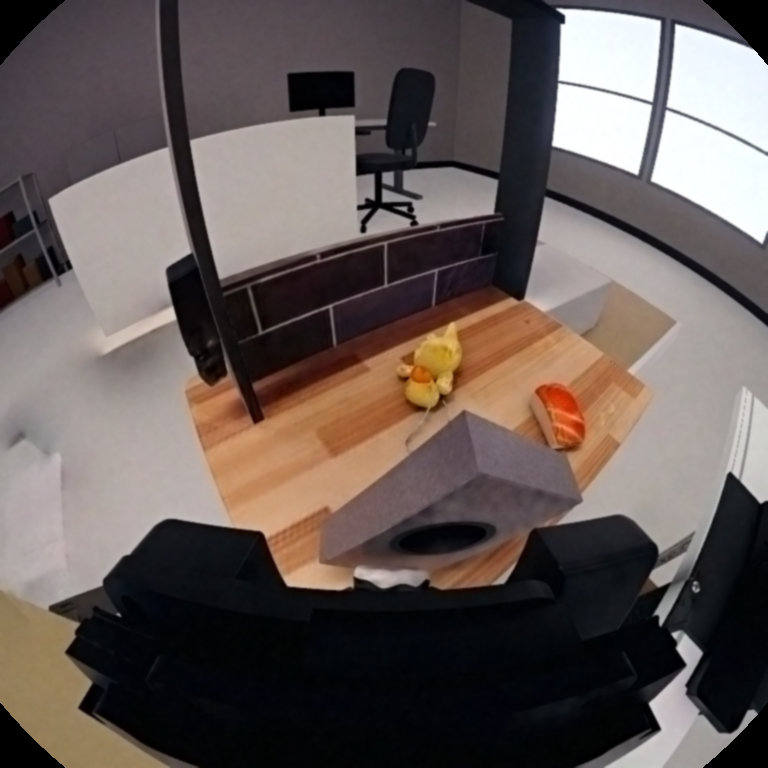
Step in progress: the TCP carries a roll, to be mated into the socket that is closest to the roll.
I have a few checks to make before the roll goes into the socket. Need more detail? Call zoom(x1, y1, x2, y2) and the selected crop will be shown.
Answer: zoom(230, 400, 540, 710)
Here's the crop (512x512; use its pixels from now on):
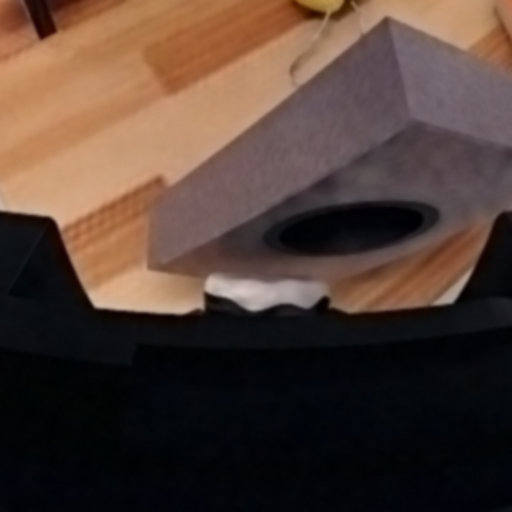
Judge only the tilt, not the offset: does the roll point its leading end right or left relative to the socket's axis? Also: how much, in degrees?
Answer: 7° right
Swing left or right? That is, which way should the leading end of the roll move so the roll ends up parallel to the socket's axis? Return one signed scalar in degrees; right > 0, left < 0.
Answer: -7
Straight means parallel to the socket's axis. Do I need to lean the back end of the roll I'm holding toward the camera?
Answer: Yes.
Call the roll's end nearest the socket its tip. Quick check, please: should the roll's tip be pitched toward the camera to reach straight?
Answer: No
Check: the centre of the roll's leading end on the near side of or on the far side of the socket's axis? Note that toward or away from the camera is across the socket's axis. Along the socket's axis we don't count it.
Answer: far side
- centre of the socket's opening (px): (351, 232)
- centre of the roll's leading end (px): (266, 274)
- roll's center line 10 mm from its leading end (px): (265, 309)
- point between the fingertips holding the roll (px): (261, 321)
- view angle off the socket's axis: 73°
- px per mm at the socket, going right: 3.9
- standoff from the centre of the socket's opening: 6.6 mm
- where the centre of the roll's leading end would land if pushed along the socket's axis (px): (265, 252)
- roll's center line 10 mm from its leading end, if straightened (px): (268, 309)
